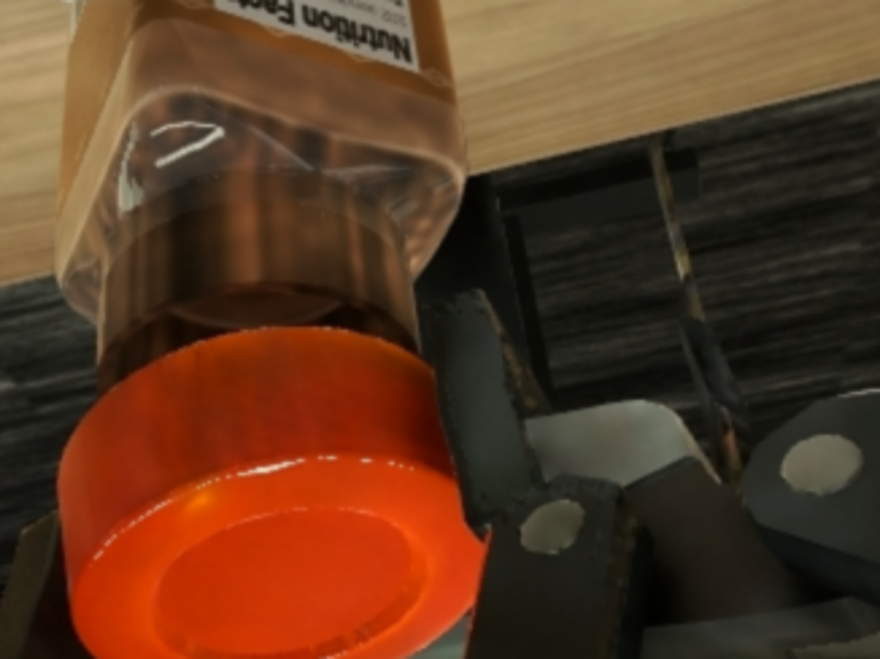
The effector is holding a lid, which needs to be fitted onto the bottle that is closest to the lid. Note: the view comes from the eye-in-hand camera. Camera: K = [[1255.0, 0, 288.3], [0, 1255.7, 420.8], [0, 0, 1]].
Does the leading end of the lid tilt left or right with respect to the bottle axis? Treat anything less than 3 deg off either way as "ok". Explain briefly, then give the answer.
Leading end at [263, 471]
10 mm back along its center line: [279, 546]
If it were straight, that would be at [267, 554]
The difference has a component of 11.7 px right
At about 9.62 px/mm, that's 11.7 / 9.62 = 1.2 mm
Its back end leans asin(1.2 / 10) = 7° that way, so its leading end points left
Answer: left
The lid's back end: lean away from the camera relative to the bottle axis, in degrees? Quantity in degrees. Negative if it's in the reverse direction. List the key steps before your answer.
Leading end at [263, 471]
10 mm back along its center line: [279, 546]
If it were straight, that would be at [267, 554]
The difference has a component of 6.0 px closer to the camera
At about 4.4 px/mm, that's 6.0 / 4.4 = 1.4 mm
Its back end leans asin(1.4 / 10) = 8° that way, so its leading end points farther from the camera
Answer: -8
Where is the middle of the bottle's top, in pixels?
[260, 386]
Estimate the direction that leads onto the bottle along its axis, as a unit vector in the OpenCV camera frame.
[-0.05, -0.84, 0.54]
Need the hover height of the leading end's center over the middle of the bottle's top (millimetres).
11.2
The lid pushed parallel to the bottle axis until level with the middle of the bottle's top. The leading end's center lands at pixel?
[259, 386]
